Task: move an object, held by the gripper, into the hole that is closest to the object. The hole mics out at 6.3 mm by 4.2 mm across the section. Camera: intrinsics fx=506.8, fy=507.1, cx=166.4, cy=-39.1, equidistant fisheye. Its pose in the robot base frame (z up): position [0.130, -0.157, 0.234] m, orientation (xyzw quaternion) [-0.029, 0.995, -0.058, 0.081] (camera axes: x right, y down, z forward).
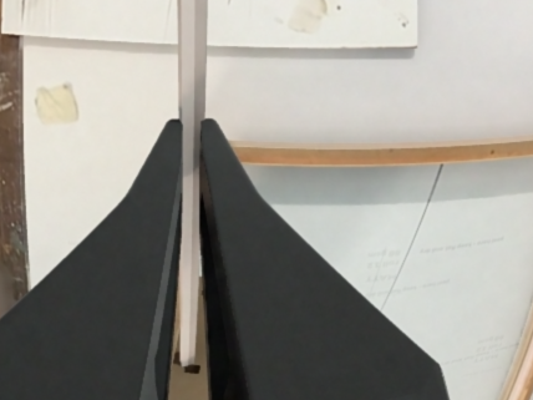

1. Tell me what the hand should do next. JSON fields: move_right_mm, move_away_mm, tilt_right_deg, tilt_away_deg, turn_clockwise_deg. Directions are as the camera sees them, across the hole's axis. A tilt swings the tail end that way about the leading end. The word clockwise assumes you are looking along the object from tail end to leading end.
{"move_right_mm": 1.8, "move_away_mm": -3.0, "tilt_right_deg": 0, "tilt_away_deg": -1, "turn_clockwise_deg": 23}
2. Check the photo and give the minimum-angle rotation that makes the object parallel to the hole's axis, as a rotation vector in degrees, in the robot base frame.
[-1, 0, 0]
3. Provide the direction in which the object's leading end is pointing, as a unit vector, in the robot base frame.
[0.00, 0.87, -0.50]
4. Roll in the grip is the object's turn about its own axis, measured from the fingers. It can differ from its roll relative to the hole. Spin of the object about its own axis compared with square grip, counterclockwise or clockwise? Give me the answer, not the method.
counterclockwise
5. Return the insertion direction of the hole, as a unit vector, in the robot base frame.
[0.00, 0.86, -0.51]
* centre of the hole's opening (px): (191, 368)
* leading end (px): (187, 362)
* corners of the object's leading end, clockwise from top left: (180, 360), (192, 357), (194, 364), (181, 366)
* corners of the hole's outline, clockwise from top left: (184, 363), (200, 365), (199, 374), (183, 372)
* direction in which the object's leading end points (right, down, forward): [0.02, 0.92, 0.39]
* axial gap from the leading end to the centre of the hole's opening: 0 mm
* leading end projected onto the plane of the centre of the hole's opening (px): (187, 362)
